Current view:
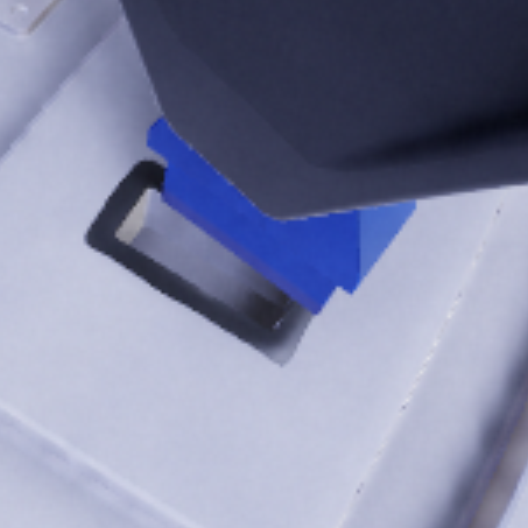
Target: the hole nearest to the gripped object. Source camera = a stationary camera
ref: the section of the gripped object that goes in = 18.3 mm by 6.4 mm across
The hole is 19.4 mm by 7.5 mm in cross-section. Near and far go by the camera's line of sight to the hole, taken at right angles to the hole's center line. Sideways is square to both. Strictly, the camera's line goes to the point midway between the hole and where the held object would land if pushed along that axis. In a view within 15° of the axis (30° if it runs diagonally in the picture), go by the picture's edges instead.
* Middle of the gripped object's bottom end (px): (257, 233)
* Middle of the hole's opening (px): (210, 255)
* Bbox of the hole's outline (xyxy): [111, 181, 308, 335]
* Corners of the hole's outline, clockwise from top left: (150, 181), (308, 277), (273, 335), (111, 234)
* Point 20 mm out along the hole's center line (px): (245, 161)
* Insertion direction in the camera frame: [-0.06, 0.25, 0.97]
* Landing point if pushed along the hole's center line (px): (243, 264)

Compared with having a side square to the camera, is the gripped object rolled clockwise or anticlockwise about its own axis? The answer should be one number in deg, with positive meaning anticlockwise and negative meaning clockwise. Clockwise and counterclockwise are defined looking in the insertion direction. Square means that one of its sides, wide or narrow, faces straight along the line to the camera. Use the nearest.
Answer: -16

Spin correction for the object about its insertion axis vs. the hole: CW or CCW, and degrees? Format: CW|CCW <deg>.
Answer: CCW 7

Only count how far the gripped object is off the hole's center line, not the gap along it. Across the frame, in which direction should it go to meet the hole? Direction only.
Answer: left
